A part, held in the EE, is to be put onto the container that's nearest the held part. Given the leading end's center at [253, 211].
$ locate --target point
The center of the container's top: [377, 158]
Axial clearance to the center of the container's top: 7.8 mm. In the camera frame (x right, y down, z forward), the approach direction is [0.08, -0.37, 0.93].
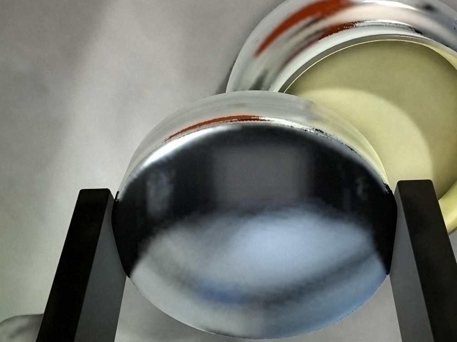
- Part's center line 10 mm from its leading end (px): [252, 238]
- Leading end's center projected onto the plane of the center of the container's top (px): [254, 197]
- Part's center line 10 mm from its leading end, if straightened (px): [252, 232]
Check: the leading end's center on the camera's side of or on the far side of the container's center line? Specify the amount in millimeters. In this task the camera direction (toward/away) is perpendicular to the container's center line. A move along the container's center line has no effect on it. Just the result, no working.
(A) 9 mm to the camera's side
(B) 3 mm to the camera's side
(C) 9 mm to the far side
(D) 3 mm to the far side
D
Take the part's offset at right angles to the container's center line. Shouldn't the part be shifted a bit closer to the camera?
Yes
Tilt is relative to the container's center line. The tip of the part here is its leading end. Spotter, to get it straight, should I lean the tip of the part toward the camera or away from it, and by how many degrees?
Away from the camera, 10.0°
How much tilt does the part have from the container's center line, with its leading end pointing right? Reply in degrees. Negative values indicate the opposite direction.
2.7
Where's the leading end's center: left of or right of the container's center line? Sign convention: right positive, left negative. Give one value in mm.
-32
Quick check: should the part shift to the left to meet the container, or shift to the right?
It should shift to the right.
